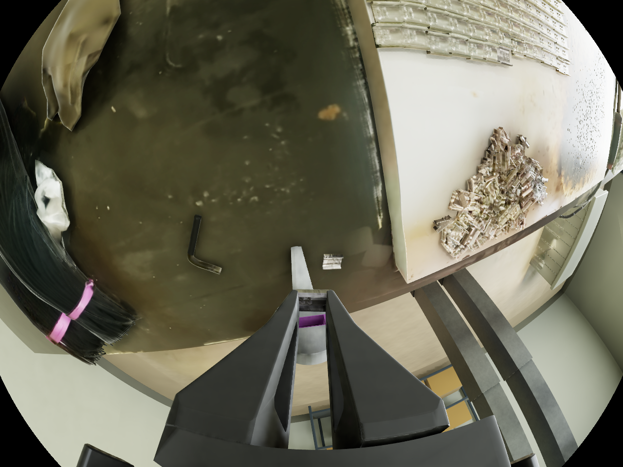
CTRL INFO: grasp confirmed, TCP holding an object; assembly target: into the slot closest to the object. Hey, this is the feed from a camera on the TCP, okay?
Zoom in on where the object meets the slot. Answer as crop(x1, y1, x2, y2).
crop(260, 260, 360, 360)
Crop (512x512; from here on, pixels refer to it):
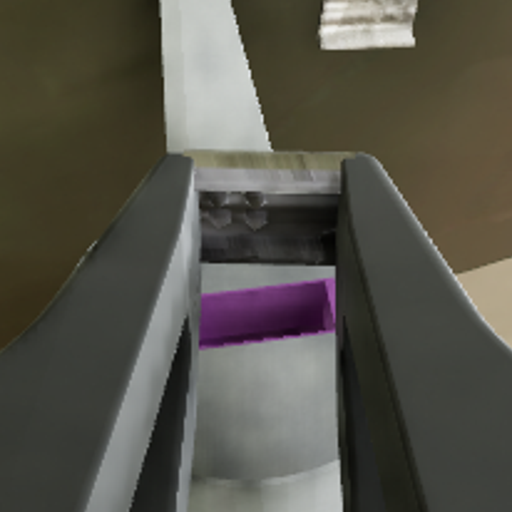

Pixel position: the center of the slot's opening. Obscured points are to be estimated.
(246, 316)

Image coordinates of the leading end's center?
(269, 251)

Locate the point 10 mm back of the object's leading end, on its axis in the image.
(268, 190)

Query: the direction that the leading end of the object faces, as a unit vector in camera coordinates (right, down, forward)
[0.01, 0.79, 0.61]

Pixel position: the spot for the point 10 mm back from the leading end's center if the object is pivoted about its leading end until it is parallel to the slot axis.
(267, 183)

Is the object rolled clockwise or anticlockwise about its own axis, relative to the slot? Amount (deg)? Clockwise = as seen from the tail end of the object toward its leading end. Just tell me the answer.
Clockwise, 10°

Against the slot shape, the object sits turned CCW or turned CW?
CW

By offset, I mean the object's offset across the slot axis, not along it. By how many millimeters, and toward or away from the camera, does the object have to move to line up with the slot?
0.9 mm away from the camera.

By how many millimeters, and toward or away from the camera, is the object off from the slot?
0.9 mm toward the camera.

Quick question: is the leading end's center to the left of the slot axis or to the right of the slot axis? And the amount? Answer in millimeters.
Right, 2.5 mm

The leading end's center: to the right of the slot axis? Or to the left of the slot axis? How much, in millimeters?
Right, 2.5 mm

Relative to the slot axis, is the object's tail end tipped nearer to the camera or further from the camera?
Nearer

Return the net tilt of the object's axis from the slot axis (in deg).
5°
